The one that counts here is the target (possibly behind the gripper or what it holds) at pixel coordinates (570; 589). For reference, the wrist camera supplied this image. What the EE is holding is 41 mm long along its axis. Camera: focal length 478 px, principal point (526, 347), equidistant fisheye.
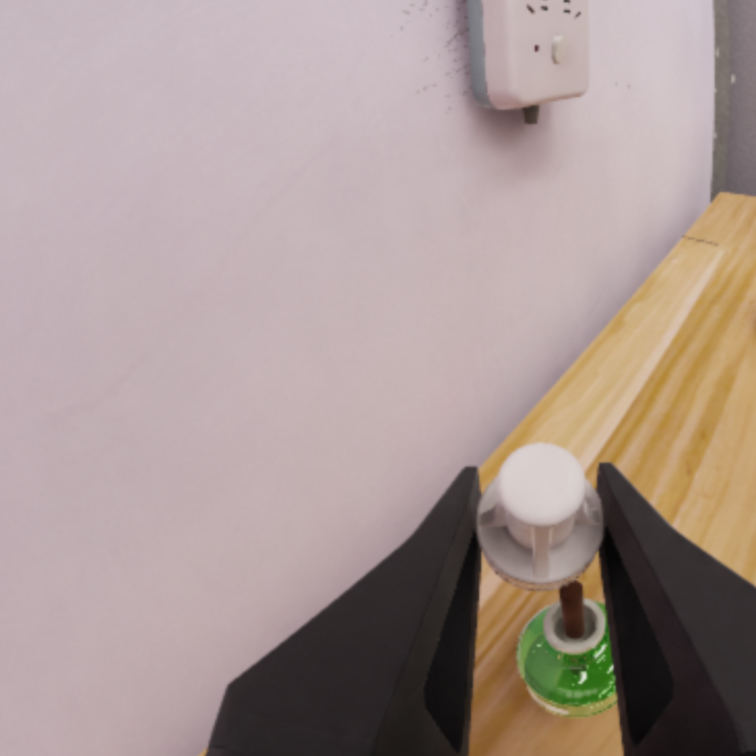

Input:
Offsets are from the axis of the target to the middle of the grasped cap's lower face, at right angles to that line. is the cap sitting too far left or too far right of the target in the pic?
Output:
too far left

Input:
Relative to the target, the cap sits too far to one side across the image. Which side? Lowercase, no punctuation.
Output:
left

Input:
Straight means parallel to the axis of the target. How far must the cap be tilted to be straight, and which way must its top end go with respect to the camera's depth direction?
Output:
23 degrees, top end away from the camera

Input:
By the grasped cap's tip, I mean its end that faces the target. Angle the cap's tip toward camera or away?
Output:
toward

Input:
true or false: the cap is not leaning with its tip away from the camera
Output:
false

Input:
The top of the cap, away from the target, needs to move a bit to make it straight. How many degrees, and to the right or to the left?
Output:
3° to the left

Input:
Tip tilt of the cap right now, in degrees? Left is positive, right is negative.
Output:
+3°

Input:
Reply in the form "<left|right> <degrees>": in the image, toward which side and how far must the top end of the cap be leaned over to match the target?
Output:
left 3
